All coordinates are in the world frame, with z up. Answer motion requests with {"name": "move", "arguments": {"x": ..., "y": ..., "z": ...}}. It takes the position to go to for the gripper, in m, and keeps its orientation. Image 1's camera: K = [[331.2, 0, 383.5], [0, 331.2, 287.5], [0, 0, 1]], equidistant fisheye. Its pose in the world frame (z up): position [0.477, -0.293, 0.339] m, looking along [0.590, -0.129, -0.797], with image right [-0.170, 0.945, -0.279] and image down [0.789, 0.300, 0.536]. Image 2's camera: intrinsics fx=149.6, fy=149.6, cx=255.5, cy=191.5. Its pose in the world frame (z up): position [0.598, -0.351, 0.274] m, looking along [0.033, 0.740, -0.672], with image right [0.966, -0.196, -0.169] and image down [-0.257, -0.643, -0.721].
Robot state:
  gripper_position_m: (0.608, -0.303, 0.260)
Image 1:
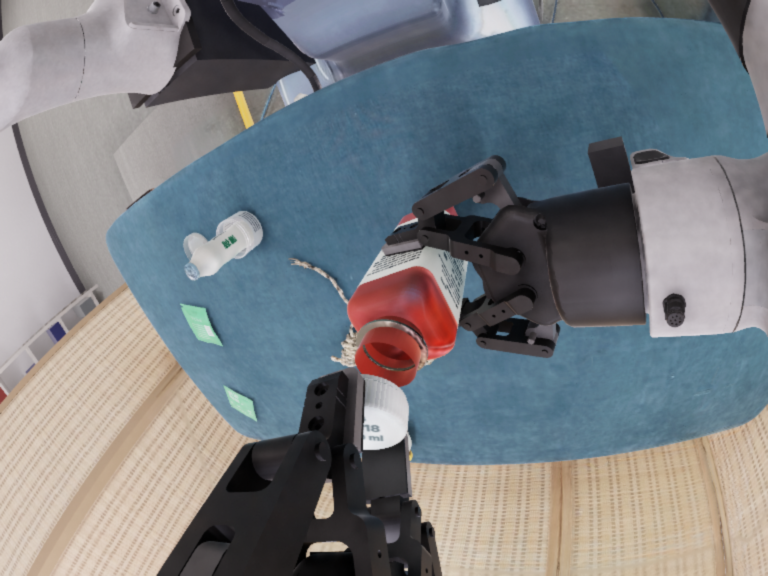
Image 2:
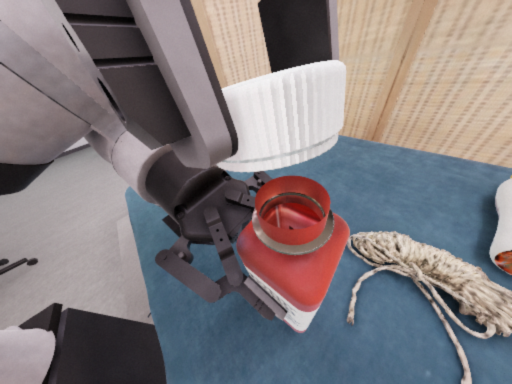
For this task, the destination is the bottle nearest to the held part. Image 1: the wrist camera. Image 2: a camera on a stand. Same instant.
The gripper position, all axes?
(0.608, -0.303, 0.260)
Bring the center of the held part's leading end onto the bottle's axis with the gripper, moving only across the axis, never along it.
{"name": "move", "arguments": {"x": 0.615, "y": -0.301, "z": 0.260}}
